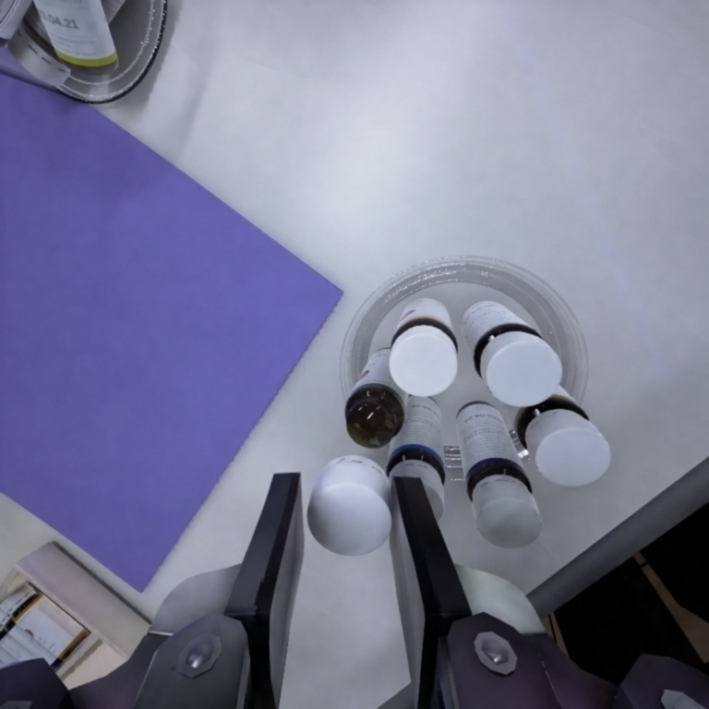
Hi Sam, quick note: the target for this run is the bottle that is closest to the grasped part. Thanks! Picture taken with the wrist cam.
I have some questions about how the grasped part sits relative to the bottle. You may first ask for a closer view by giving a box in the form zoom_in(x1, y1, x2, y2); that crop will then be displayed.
zoom_in(260, 350, 470, 560)
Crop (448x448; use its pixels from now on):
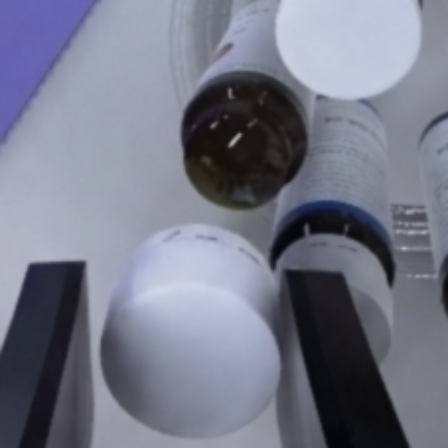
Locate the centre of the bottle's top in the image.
[234, 164]
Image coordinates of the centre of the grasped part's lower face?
[198, 292]
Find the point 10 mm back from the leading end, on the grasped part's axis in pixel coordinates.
[192, 344]
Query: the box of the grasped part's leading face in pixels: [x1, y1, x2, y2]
[122, 223, 276, 358]
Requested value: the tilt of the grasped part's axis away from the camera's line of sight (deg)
36°
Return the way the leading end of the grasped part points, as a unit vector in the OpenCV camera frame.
[0.07, -0.25, 0.97]
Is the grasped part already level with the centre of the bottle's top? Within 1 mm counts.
No
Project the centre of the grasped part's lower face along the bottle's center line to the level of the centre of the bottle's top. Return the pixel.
[235, 174]
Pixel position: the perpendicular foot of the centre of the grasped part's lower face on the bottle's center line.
[196, 280]
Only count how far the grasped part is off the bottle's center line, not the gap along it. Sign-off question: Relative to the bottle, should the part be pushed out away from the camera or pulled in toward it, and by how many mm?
In toward the camera, 1.8 mm
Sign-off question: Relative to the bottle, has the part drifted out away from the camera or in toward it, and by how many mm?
Out away from the camera, 1.8 mm
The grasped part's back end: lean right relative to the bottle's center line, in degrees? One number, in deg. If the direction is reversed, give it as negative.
7
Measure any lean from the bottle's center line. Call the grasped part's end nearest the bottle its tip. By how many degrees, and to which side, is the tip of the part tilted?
7° to the left
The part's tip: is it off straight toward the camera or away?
Away, by 5°.
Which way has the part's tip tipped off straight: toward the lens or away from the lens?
Away from the lens, by 5°.
